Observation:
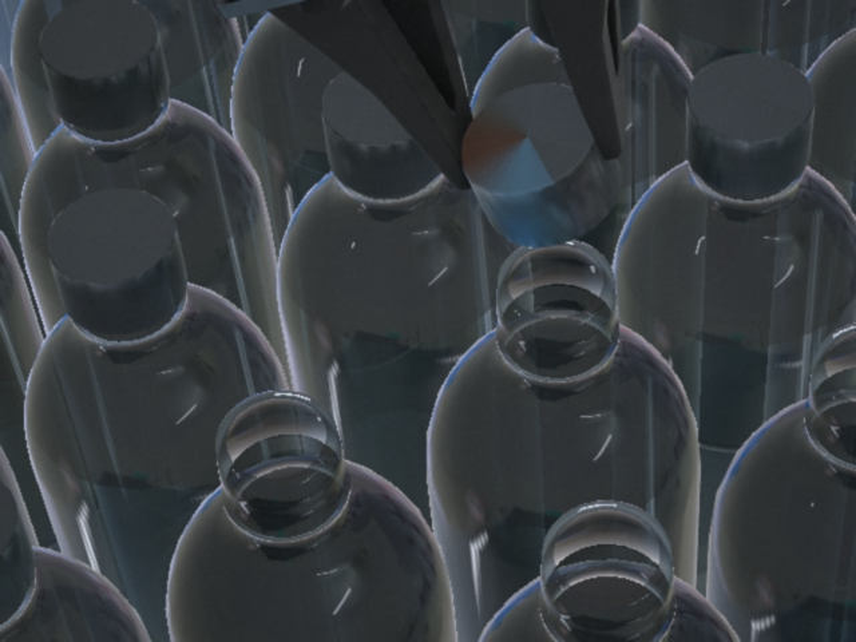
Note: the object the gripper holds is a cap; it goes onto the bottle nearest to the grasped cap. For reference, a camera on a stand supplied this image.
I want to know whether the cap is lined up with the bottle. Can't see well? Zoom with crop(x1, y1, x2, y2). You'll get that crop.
crop(420, 30, 730, 340)
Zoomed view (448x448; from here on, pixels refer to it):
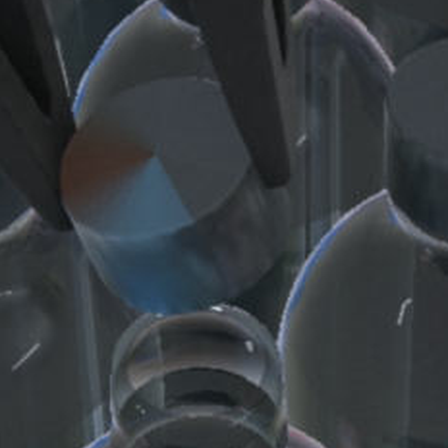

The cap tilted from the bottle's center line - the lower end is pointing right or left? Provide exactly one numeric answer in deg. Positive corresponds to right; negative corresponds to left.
16

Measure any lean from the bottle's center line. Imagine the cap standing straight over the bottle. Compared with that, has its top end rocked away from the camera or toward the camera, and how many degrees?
Toward the camera, 3 degrees.

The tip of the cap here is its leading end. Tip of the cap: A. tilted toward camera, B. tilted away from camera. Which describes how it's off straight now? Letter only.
B

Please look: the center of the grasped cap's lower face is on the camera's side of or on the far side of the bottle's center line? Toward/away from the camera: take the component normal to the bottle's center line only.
Camera's side

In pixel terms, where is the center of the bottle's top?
(195, 363)

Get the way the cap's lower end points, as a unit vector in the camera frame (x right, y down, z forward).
[0.33, 0.57, 0.75]

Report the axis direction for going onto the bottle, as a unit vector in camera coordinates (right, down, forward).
[0.07, 0.64, 0.76]

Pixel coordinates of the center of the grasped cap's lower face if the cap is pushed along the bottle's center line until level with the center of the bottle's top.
(198, 375)

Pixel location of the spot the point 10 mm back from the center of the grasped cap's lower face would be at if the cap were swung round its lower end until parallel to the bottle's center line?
(191, 181)
